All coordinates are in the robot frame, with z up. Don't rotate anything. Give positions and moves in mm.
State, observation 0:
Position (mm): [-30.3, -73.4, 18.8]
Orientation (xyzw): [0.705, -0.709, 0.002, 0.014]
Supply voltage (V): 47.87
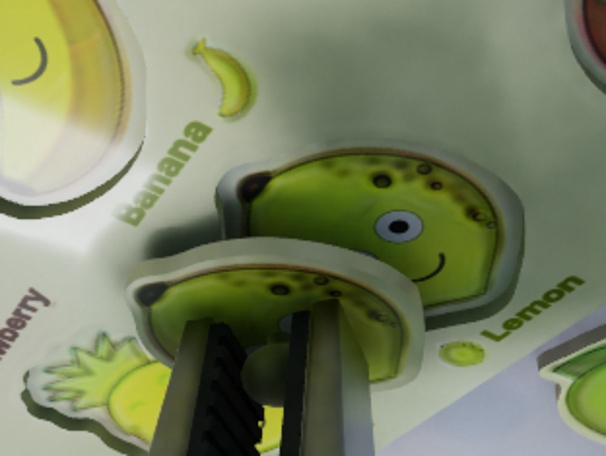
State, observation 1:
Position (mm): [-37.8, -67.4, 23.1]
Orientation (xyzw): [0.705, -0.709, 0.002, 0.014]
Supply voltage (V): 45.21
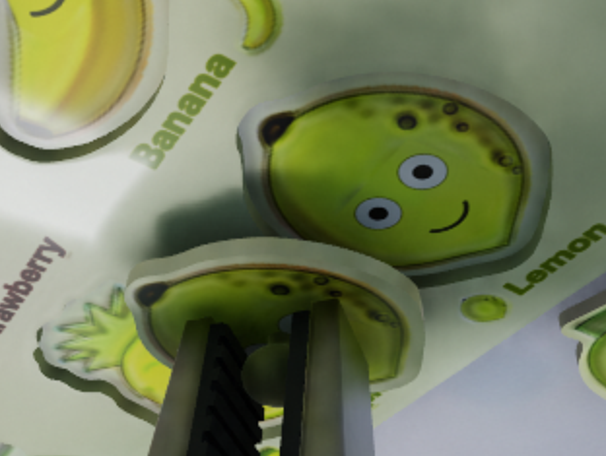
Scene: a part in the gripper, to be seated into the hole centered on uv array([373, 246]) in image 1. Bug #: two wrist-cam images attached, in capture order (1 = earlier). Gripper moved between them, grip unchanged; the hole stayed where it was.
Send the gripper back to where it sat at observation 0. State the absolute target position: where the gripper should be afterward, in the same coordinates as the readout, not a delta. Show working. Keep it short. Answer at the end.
Now at [-37.8, -67.4, 23.1]
Move by [7.5, -6.0, -4.3]
x: -37.8 + 7.5 = -30.3
y: -67.4 - 6.0 = -73.4
z: 23.1 - 4.3 = 18.8
Answer: [-30.3, -73.4, 18.8]
